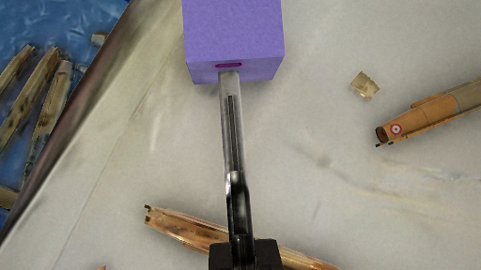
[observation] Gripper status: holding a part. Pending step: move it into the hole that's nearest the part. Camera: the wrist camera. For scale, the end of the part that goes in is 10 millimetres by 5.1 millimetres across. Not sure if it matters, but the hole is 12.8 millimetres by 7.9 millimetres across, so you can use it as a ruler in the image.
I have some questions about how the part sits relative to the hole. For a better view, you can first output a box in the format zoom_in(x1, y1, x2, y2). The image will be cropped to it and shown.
zoom_in(170, 30, 290, 150)
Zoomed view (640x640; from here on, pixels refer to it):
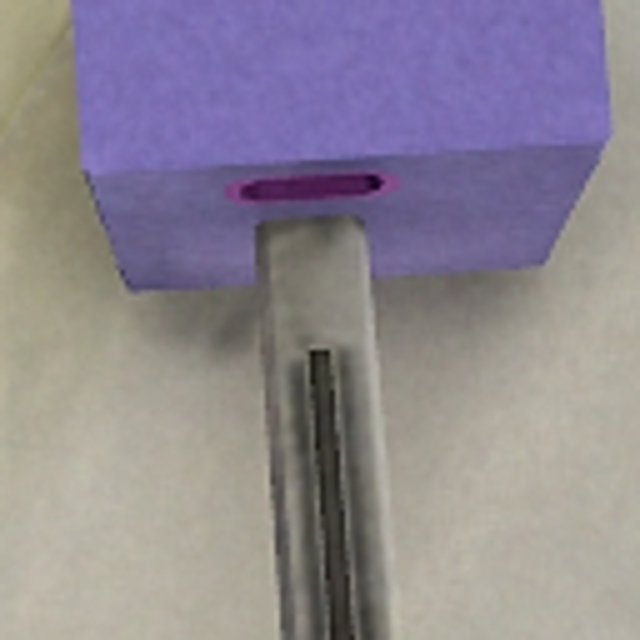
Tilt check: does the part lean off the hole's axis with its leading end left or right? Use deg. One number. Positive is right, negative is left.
-0.4
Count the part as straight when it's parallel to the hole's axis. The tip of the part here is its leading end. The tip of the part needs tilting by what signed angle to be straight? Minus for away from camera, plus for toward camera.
+16.8°
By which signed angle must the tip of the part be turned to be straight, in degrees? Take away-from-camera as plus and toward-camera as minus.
-16.8°
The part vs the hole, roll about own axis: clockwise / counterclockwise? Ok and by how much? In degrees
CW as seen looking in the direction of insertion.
Clockwise, 0.2 degrees
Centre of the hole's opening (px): (312, 187)
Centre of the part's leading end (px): (309, 231)
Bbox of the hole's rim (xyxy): [241, 174, 383, 201]
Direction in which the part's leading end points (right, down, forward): [-0.08, -0.93, 0.36]
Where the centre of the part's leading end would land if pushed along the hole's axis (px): (305, 182)
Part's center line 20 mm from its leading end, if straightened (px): (325, 452)
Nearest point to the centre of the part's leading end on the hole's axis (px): (315, 235)
